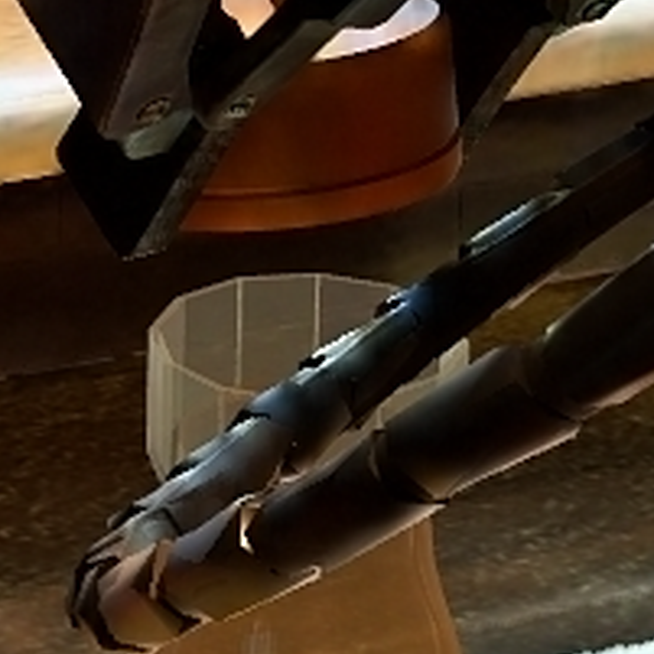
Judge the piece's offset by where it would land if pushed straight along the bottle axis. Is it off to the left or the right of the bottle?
left
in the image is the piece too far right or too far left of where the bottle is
too far left
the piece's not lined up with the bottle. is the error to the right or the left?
to the left
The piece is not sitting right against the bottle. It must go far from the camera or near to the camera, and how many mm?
Far from the camera, by 7.0 mm.
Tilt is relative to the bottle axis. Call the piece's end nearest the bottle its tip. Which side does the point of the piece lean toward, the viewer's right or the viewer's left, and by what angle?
The viewer's right, 6°
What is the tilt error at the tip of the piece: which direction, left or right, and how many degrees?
Right, 6°
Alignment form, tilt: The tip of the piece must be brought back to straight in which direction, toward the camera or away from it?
The tip must be brought back 8° away from the camera.
